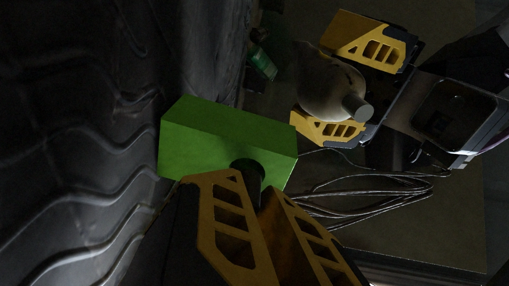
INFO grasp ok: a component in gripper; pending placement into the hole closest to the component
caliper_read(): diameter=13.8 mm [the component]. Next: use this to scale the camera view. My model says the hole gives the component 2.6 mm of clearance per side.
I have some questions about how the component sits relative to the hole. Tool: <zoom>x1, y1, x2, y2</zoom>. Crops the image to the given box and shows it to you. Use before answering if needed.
<zoom>220, 130, 320, 230</zoom>
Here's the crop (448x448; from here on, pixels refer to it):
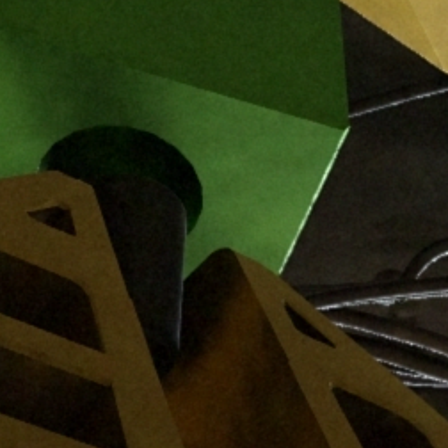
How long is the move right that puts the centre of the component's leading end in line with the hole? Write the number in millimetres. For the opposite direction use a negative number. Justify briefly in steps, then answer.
Leading end at [122, 215], hole at [118, 194]
Gap along the axis ≈ 4.0 mm
Pushed straight in, it lands at [127, 191]
Its miss has a component of 8.3 px right
Scale that way ≈ 8.96 px/mm
Offset = 8.3 / 8.96 = 0.9 mm
Answer: -0.9
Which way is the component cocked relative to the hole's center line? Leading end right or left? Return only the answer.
Left
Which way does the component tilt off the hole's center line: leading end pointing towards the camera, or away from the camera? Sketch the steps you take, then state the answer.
If it were straight, the component would be seen about 41° from end-on
It's seen about 49° from end-on
Its tail end leans 49 - 41 = 8° away from the camera, so its leading end points towards the camera
Answer: Towards
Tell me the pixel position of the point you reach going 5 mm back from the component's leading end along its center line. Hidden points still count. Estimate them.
[120, 251]
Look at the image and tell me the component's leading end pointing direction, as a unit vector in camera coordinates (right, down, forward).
[0.03, -0.65, 0.76]
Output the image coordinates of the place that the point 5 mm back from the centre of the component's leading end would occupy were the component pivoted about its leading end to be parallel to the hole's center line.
[116, 245]
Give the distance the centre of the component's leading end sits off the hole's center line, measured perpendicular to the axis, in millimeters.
1.1
